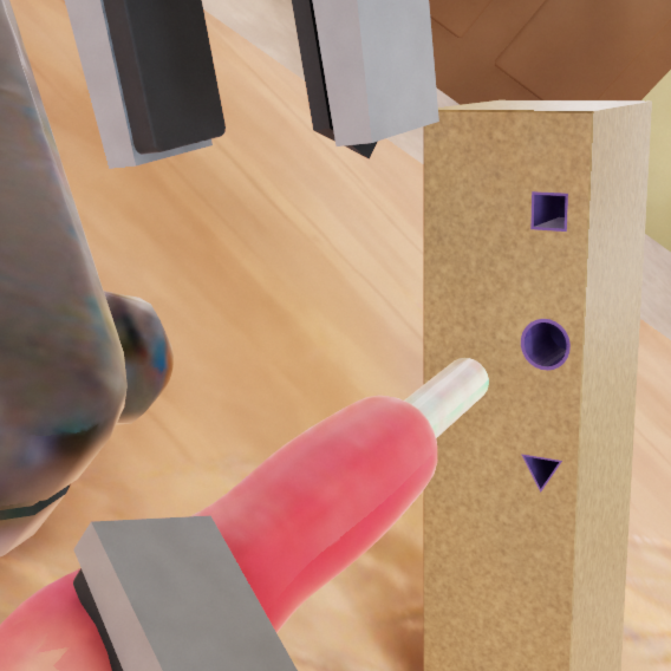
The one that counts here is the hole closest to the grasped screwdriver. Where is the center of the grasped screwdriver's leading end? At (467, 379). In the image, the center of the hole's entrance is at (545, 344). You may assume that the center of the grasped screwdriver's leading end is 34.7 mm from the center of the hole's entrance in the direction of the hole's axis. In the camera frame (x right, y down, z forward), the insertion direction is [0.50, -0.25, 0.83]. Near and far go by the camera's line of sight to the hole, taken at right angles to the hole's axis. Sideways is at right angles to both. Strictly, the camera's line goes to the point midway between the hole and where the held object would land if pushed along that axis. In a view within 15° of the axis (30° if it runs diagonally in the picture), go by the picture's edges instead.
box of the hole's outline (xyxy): [524, 322, 566, 366]
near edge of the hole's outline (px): (563, 333)
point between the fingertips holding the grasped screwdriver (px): (87, 628)
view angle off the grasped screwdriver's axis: 27°
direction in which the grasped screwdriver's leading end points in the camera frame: [0.44, -0.29, 0.85]
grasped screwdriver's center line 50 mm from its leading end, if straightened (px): (315, 471)
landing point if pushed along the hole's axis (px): (540, 335)
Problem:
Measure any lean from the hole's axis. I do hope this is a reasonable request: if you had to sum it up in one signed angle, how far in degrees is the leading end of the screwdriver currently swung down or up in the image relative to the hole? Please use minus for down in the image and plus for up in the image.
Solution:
+4°
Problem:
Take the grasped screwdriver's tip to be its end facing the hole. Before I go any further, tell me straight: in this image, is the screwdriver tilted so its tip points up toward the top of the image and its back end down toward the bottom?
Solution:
Yes
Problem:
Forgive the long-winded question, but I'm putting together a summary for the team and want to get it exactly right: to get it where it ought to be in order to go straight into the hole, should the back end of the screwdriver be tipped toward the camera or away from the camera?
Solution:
Away
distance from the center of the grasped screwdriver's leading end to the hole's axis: 2.1 mm
